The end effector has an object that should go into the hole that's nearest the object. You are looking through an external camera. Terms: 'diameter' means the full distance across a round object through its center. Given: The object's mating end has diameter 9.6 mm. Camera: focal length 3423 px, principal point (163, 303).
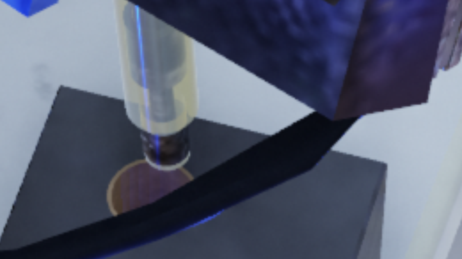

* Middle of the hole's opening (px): (153, 195)
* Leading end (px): (167, 152)
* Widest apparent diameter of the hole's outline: 84 px
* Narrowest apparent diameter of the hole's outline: 69 px
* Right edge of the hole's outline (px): (195, 194)
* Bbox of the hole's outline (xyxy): [111, 161, 194, 230]
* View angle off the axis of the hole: 34°
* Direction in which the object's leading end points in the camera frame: [0.06, 0.53, 0.84]
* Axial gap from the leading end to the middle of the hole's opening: 0.2 cm
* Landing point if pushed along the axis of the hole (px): (167, 160)
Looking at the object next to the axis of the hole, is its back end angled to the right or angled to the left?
Left
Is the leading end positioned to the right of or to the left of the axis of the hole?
Right
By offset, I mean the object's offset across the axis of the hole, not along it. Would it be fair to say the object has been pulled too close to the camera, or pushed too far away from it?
pushed
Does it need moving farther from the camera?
No.
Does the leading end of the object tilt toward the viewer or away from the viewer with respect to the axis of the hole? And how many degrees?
0°
